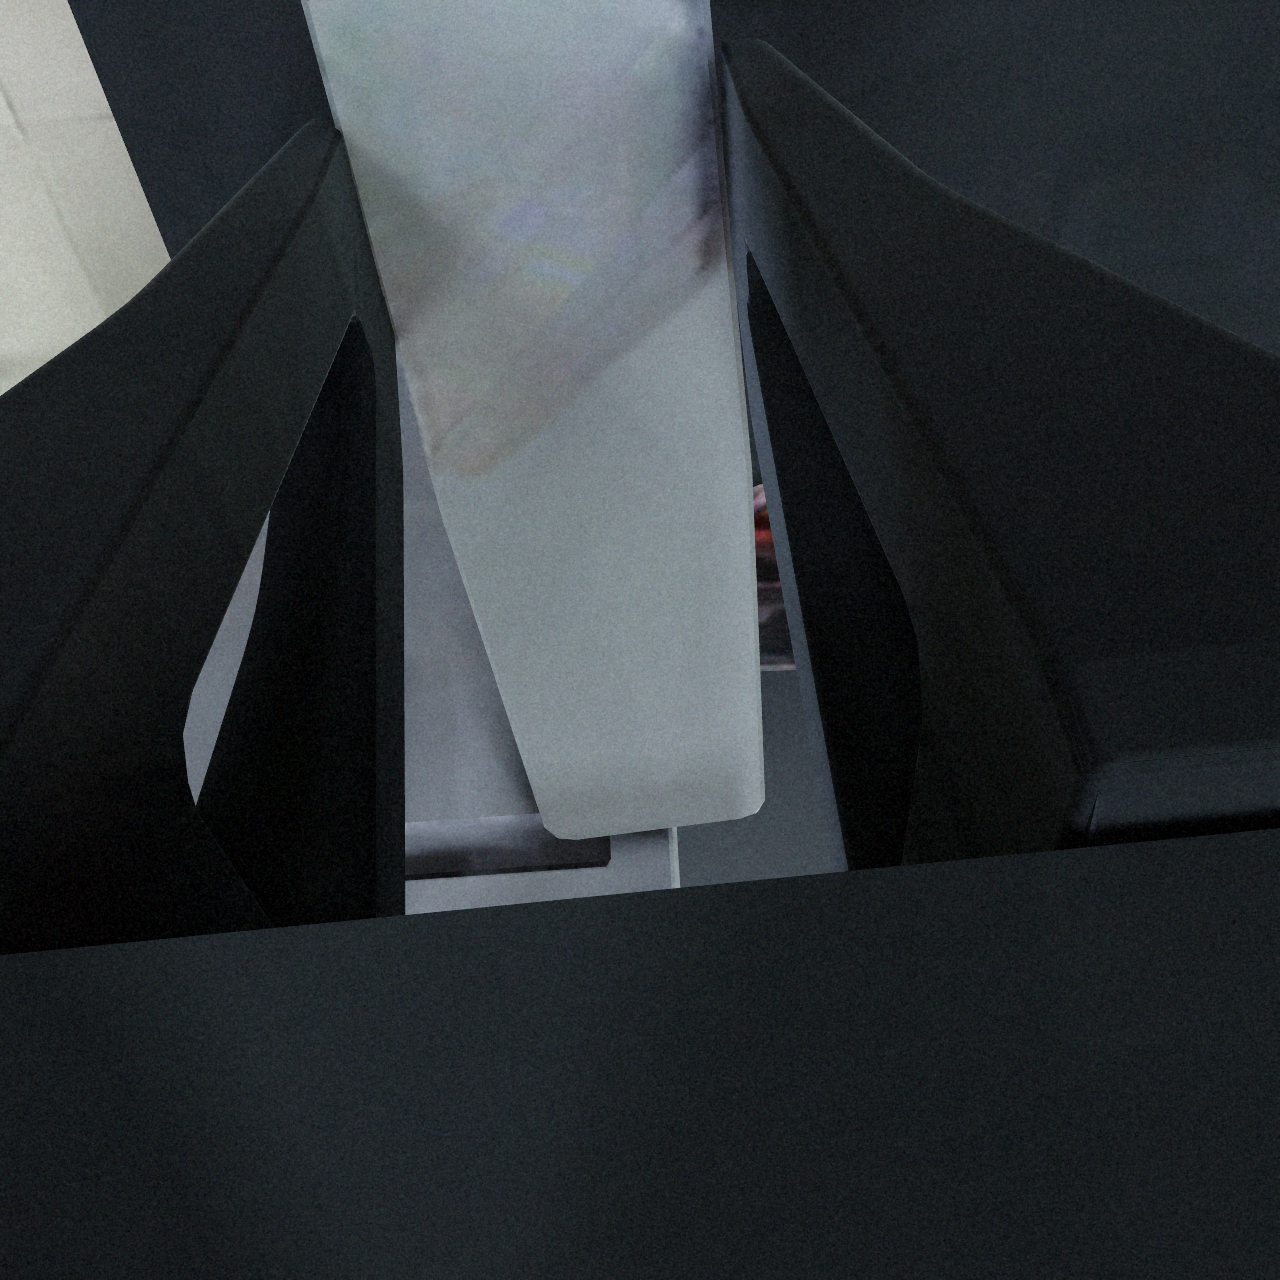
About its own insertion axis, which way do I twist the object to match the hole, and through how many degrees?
Clockwise, through 2 degrees.
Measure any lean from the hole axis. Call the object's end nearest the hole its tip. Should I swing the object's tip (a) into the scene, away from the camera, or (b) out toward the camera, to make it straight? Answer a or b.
a
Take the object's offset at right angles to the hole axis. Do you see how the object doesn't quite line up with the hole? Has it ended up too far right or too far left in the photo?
It's ended up too far right.
